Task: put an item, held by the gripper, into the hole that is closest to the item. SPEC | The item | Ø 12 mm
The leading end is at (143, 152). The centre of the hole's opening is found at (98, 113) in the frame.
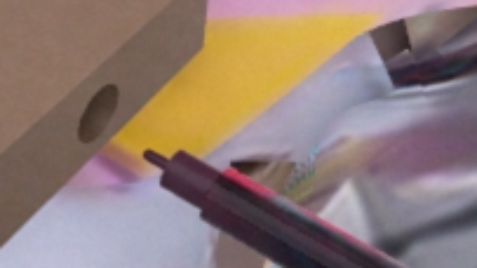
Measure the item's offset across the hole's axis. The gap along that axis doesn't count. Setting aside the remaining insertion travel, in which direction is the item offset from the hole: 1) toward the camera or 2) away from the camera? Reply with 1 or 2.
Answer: 2
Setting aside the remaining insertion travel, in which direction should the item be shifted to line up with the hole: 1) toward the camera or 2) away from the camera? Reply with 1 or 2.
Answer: 1
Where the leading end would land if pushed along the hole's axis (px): (103, 129)
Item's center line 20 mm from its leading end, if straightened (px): (225, 198)
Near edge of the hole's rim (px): (86, 106)
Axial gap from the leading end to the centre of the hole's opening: 10 mm
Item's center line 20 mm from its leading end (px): (225, 198)
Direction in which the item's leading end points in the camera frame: [-0.83, -0.43, 0.36]
